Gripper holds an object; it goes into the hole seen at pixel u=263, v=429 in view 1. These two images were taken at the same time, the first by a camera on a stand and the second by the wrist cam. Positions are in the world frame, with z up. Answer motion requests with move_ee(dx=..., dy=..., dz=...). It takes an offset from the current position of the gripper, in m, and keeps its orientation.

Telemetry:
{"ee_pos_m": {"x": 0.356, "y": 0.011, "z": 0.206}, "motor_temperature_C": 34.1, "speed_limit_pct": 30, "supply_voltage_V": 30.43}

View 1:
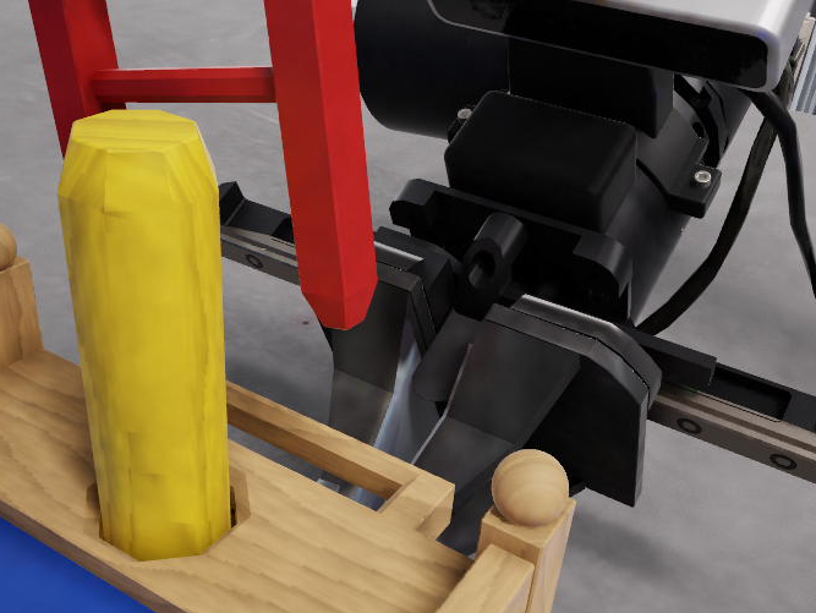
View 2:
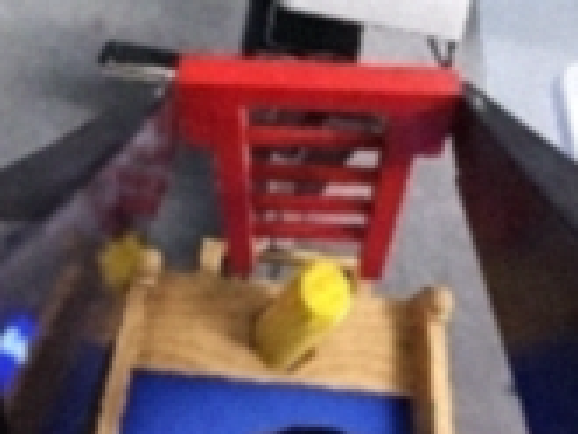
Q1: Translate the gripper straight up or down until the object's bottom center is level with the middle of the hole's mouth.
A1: move_ee(dx=0.000, dy=0.000, dz=-0.026)
